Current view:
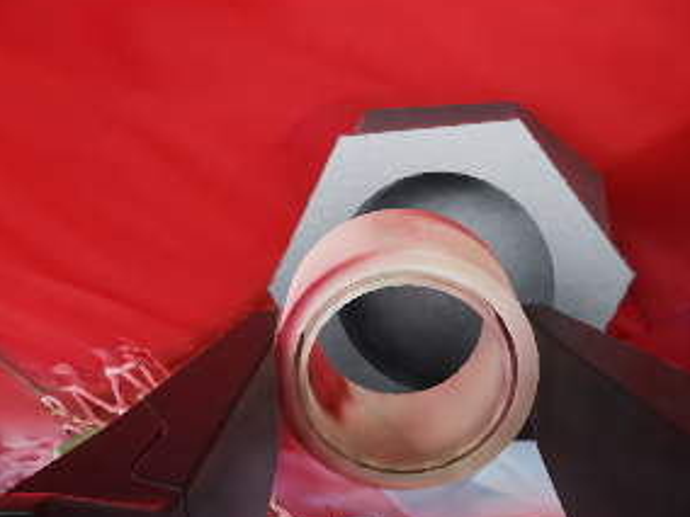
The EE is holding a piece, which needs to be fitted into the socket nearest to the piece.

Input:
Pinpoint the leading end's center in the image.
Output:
(398,316)

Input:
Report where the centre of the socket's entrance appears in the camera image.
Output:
(439,282)

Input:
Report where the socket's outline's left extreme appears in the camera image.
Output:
(330,279)

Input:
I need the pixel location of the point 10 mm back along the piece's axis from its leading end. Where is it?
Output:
(402,347)

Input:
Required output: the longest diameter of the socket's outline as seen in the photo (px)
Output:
227

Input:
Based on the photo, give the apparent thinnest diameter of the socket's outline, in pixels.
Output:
218

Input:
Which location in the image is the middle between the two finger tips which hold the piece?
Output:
(384,339)

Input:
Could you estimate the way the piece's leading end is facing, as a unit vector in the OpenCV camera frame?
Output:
[0.07, -0.27, 0.96]

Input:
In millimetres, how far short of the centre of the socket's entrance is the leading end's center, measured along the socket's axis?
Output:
Unclear from nearly end-on: about 0 to 13 mm. A side view would settle it.

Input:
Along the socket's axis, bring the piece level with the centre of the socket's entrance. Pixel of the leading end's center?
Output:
(403,308)

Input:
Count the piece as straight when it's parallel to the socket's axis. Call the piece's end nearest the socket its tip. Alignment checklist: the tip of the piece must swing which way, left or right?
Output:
right

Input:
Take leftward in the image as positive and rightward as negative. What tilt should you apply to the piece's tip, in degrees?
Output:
-9.4°

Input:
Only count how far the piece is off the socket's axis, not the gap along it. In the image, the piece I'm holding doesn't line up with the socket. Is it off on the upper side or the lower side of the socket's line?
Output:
lower

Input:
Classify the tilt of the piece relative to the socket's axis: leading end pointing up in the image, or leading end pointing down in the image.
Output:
Up

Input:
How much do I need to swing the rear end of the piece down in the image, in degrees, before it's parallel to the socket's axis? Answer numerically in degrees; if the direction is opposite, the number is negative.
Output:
-16.3

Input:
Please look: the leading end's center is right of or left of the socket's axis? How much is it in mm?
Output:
6.0 mm left

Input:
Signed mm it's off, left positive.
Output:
6.0 mm
